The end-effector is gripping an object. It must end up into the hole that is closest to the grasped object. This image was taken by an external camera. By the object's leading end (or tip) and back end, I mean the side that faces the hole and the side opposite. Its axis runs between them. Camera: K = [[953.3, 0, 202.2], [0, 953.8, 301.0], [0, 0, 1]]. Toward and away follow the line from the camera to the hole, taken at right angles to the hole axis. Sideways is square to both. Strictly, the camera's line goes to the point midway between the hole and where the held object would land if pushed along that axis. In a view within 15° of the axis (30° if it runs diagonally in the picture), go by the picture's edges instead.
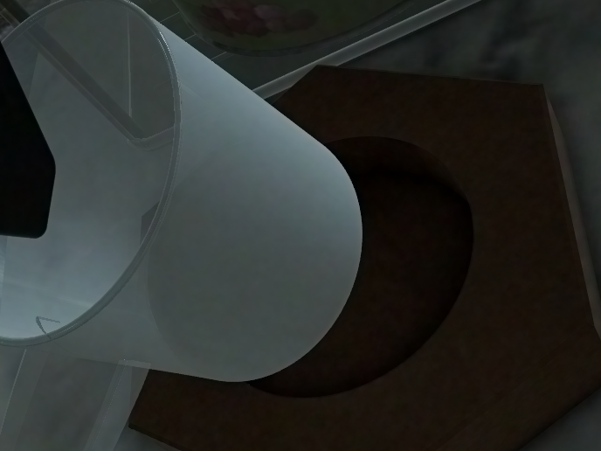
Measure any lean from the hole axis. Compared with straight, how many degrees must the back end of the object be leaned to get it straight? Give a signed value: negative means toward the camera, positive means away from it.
+8°

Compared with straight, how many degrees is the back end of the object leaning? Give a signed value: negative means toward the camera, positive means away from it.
-8°

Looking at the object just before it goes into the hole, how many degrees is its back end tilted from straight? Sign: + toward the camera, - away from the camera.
+8°

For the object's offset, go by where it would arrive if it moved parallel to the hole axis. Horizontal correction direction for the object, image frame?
right

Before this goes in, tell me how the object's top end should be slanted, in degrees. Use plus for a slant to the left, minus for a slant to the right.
-13°

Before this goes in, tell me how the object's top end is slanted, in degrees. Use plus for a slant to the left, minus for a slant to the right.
+13°

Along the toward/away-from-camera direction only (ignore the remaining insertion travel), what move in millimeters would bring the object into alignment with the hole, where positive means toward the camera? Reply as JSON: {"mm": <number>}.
{"mm": 7}

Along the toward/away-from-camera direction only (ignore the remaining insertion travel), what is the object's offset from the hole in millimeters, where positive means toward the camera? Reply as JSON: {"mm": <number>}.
{"mm": -7}
